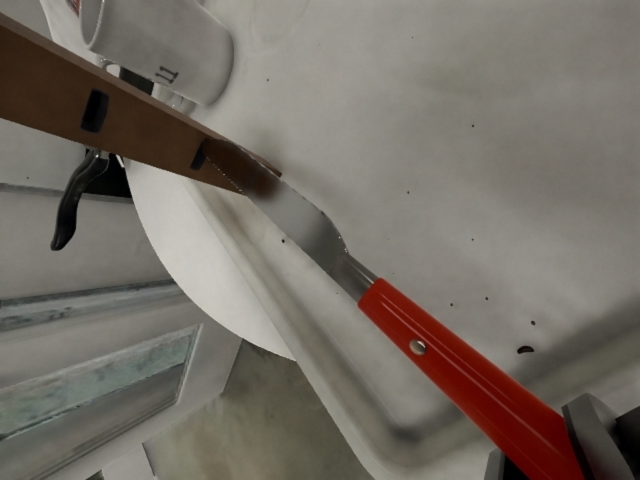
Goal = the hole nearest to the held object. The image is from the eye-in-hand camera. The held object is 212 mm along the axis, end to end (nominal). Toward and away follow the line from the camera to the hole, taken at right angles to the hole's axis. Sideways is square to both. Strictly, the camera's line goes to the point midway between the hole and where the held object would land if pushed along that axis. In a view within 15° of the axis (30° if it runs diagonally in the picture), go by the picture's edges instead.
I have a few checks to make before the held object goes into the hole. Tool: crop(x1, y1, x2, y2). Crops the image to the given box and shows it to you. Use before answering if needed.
crop(180, 110, 290, 220)
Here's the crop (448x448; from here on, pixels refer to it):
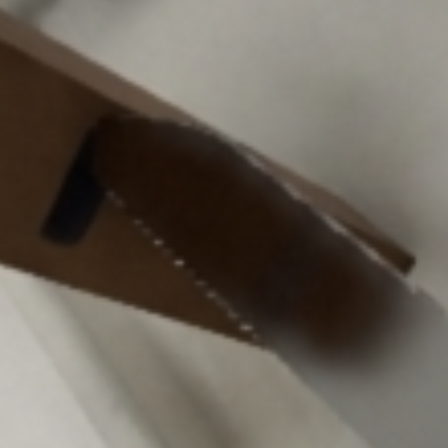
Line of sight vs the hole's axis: 31 degrees

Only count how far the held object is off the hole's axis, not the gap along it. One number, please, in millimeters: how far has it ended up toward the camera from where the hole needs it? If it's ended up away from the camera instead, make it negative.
+6 mm

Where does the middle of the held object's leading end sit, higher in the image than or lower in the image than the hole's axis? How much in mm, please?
Higher, 8 mm

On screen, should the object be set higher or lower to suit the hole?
lower
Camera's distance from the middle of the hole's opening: 16.0 cm
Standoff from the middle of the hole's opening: 1 mm
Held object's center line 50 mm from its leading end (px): (292, 294)
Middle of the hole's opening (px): (84, 190)
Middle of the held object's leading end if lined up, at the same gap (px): (87, 193)
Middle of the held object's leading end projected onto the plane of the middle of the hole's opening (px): (96, 123)
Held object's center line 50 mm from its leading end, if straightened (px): (282, 299)
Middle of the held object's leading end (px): (99, 126)

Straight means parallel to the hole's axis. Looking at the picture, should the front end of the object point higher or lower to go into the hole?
higher

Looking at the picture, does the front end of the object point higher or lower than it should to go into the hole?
lower
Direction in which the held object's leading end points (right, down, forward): [-0.69, -0.59, 0.42]
